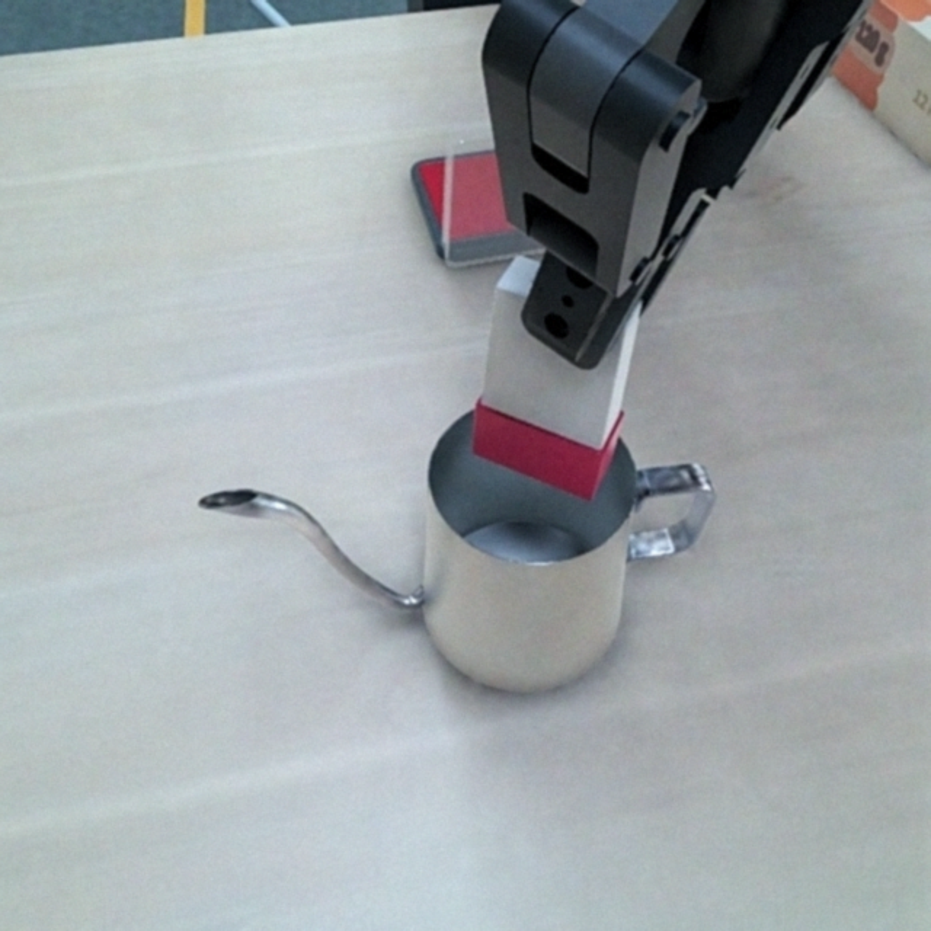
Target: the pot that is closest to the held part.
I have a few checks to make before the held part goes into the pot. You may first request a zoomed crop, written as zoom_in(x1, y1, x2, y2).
zoom_in(380, 220, 750, 590)
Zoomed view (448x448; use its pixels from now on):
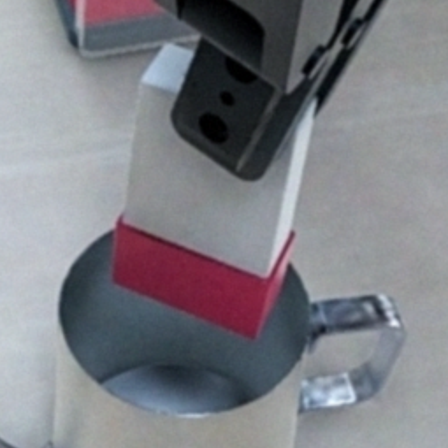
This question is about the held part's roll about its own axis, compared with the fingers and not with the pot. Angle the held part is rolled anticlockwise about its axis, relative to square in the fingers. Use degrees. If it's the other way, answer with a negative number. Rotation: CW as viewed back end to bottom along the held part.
+9
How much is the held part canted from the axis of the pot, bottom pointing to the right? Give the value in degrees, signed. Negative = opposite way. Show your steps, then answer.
Bottom at (195, 285)
30 mm back along its center line: (209, 204)
If it were straight, that would be at (204, 203)
The difference has a component of 5.3 px to the right
At about 4.47 px/mm, that's 5.3 / 4.47 = 1.2 mm
Its back end leans asin(1.2 / 30) = 2° that way, so its bottom points to the left
So: -2
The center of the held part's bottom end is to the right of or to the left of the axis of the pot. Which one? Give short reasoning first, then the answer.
Bottom at (195, 285), pot at (184, 307)
Gap along the axis ≈ 5.4 mm
Pushed straight in, it lands at (194, 299)
Its miss has a component of 9.3 px to the right
Scale that way ≈ 4.0 px/mm
Offset = 9.3 / 4.0 = 2.3 mm
So: Right
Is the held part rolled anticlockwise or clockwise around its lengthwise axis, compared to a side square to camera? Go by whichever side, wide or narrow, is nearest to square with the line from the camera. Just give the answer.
Clockwise
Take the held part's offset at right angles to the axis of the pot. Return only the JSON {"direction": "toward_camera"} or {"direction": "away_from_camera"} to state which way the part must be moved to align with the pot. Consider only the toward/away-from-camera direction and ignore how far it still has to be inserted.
{"direction": "toward_camera"}
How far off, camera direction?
3.0 mm too far from the camera.
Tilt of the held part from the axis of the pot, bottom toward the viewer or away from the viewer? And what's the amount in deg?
1° away
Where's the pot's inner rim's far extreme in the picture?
(193, 216)
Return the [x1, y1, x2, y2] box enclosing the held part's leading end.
[110, 234, 280, 341]
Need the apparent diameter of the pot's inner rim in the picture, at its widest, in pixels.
248
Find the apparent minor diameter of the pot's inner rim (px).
197
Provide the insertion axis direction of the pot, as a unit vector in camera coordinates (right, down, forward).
[0.01, 0.61, 0.79]
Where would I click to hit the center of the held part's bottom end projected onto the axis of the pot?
(185, 294)
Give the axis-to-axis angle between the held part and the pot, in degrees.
2
